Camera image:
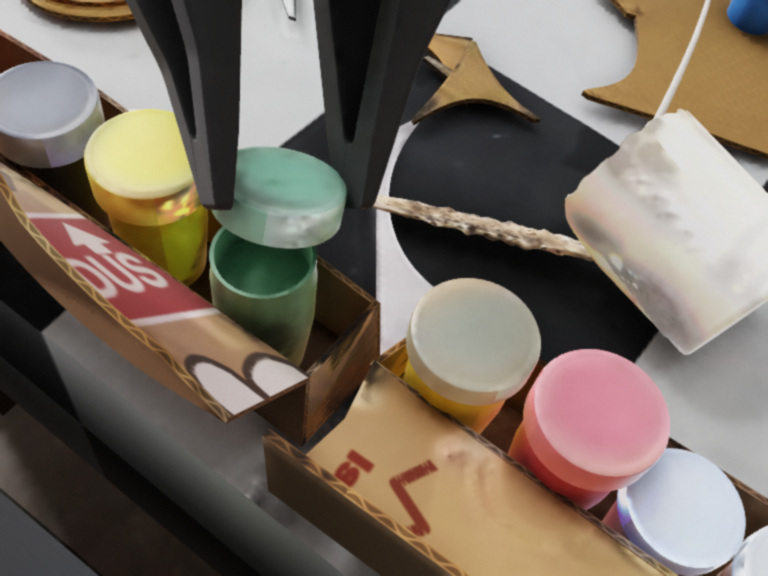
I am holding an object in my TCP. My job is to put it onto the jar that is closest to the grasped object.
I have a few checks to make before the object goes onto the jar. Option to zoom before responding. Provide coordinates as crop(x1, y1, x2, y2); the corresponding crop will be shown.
crop(90, 70, 370, 350)
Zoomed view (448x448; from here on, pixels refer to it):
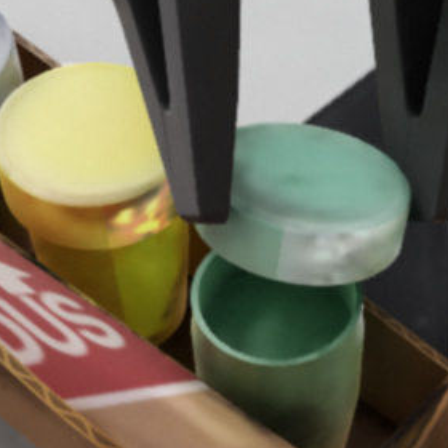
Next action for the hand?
Tilt the object's back end 8° left and 19° towards the camera, pivoting on its lower end. Shift the object 3.1 mm left and 6.9 mm towards the camera. Then slide it straight on.
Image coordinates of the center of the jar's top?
(277,293)
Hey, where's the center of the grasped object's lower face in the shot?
(298,225)
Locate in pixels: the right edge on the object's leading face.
(400,238)
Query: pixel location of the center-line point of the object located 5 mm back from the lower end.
(303,196)
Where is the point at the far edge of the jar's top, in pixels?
(277,226)
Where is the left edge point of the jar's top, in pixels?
(190,294)
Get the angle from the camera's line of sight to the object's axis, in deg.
58°
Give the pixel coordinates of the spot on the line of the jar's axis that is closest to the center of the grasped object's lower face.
(276,263)
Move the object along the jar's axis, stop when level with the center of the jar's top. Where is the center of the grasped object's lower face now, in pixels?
(298,256)
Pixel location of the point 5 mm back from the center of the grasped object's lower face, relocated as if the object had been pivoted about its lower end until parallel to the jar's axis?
(298,204)
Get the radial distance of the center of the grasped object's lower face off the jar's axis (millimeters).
7.5 mm
